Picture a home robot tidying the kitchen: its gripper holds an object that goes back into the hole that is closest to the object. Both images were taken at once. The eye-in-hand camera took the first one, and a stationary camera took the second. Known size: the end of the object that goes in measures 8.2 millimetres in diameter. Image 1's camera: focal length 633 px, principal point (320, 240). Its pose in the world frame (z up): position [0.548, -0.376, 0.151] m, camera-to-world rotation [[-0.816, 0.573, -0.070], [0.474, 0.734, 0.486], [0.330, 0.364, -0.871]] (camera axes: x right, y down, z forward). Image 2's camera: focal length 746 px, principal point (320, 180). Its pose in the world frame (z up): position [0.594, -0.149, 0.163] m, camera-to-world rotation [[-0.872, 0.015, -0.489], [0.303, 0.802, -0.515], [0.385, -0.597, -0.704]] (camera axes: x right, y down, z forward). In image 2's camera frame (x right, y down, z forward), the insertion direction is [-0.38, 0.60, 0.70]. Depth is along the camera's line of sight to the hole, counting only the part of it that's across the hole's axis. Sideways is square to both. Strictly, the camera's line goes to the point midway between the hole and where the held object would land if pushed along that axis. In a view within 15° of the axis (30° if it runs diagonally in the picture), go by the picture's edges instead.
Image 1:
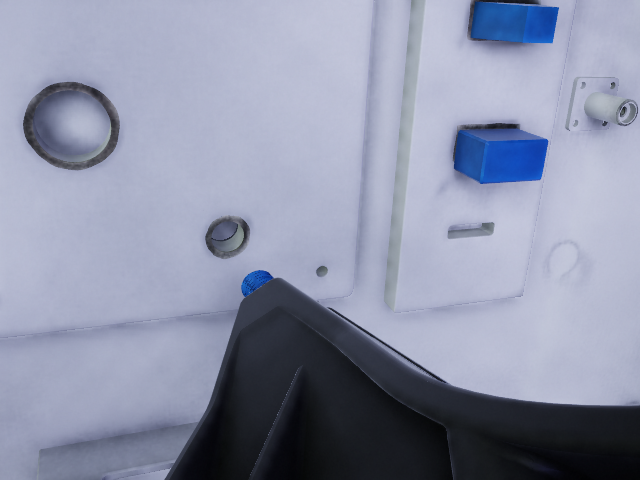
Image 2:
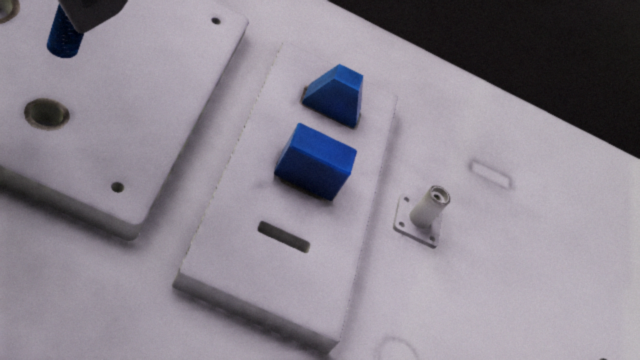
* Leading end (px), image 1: (257, 284)
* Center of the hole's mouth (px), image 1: (228, 237)
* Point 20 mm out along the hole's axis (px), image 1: (244, 265)
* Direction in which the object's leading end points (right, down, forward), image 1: [-0.40, -0.30, 0.87]
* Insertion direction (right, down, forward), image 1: [-0.33, -0.36, 0.87]
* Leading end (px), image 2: (62, 48)
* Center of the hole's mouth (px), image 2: (46, 114)
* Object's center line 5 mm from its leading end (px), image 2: (66, 34)
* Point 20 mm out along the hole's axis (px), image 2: (56, 66)
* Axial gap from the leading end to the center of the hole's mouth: 28.9 mm
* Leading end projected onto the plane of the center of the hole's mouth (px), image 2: (48, 118)
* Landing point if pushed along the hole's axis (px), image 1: (232, 241)
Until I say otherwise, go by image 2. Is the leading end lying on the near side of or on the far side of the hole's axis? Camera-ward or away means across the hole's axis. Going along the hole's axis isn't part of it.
Near side
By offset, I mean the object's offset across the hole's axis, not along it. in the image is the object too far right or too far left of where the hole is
too far right
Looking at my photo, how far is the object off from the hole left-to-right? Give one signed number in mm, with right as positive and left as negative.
+0.6 mm
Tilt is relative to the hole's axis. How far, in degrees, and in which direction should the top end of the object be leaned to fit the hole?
5° to the left
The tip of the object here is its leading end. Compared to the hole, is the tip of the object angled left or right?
Left.
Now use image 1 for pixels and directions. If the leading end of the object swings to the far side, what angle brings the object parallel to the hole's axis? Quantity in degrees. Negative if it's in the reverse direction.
-1
